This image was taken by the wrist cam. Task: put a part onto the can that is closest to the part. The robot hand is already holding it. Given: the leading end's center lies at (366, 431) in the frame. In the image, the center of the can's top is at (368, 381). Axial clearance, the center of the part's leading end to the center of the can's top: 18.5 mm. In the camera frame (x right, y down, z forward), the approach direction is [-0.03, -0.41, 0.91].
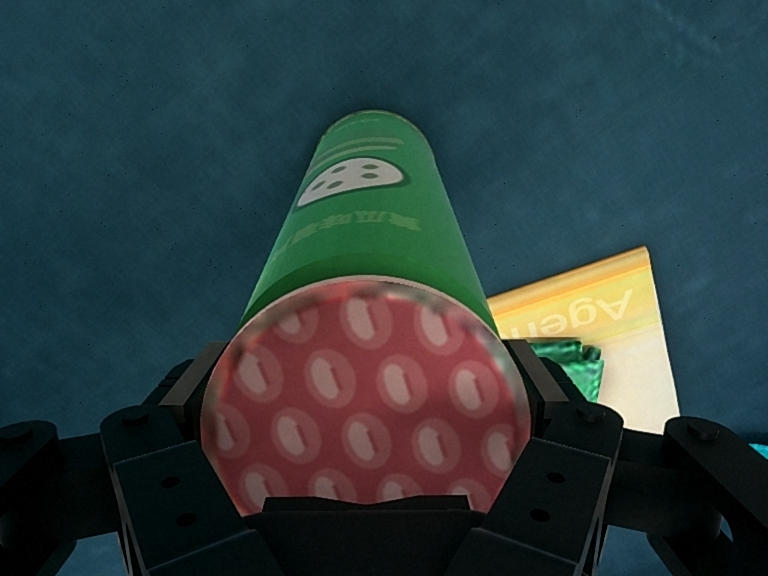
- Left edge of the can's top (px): (227, 382)
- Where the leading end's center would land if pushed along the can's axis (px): (367, 383)
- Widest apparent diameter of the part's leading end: 321 px
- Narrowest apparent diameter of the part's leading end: 292 px
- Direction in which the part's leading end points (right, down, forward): [-0.02, -0.24, 0.97]
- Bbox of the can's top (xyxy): [228, 252, 505, 488]
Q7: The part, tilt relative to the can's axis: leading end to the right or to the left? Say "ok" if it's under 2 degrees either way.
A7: ok
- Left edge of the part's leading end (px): (205, 432)
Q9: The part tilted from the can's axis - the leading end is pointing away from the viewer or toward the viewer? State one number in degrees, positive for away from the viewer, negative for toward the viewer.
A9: 10
